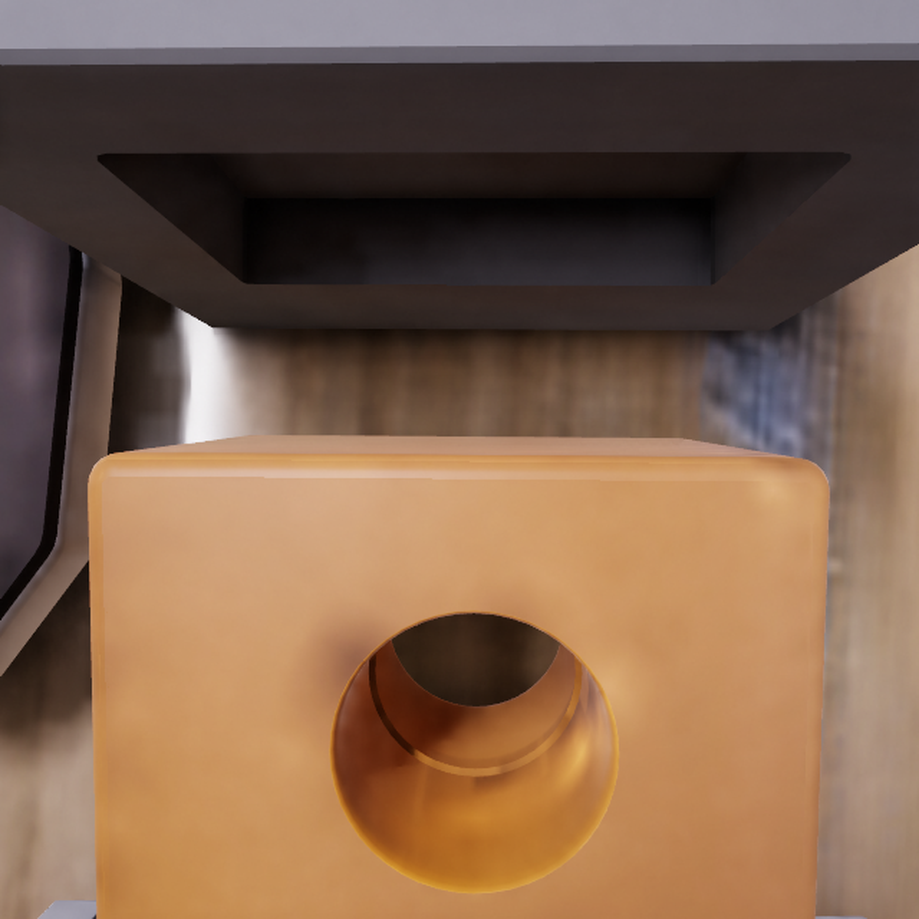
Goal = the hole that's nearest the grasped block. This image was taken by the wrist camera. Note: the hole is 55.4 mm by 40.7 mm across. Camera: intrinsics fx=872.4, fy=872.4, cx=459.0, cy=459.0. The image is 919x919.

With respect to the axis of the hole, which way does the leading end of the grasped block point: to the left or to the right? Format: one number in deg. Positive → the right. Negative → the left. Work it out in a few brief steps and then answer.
Leading end at (460, 443)
30 mm back along its center line: (458, 762)
If it were straight, that would be at (457, 774)
The difference has a component of 1.3 px to the right
At about 10.83 px/mm, that's 1.3 / 10.83 = 0.1 mm
Its rear end leans asin(0.1 / 30) = 0° that way
Answer: 0

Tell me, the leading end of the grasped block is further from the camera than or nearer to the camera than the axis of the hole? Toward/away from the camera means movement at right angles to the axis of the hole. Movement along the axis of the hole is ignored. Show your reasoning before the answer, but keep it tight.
Leading end at (460, 443), hole at (473, 235)
Gap along the axis ≈ 20.0 mm
Pushed straight in, it lands at (463, 228)
Its miss has a component of 7.0 px nearer to the camera
Scale that way ≈ 3.14 px/mm
Offset = 7.0 / 3.14 = 2.2 mm
Answer: nearer

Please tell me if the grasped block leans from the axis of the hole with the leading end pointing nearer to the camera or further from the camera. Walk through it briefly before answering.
Leading end at (460, 443)
30 mm back along its center line: (458, 762)
If it were straight, that would be at (457, 774)
The difference has a component of 10.1 px further from the camera
At about 3.47 px/mm, that's 10.1 / 3.47 = 2.9 mm
Its rear end leans asin(2.9 / 30) = 6° that way, so its leading end points nearer to the camera
Answer: nearer

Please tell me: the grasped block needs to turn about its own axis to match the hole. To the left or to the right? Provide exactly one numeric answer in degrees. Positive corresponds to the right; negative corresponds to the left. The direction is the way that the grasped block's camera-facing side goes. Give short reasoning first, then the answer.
Across its leading end, its midline runs from (176, 441) to (750, 445)
Matched to the hole, that would run from (177, 441) to (751, 446)
So it's rolled about 1° to the right
Answer: -1

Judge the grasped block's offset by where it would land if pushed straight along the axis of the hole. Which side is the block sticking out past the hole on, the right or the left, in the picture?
left

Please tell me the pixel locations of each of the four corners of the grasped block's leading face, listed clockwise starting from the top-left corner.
(81, 453), (234, 434), (697, 437), (835, 459)

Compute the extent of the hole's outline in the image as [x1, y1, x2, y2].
[88, 151, 859, 285]

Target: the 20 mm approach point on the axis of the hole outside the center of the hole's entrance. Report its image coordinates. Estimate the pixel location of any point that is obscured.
(470, 445)

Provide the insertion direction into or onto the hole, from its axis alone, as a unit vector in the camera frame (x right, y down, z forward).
[0.01, -1.00, 0.03]

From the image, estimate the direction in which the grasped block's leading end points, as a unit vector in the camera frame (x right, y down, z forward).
[0.01, -1.00, -0.06]

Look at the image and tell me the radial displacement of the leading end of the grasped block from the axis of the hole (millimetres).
2.4 mm
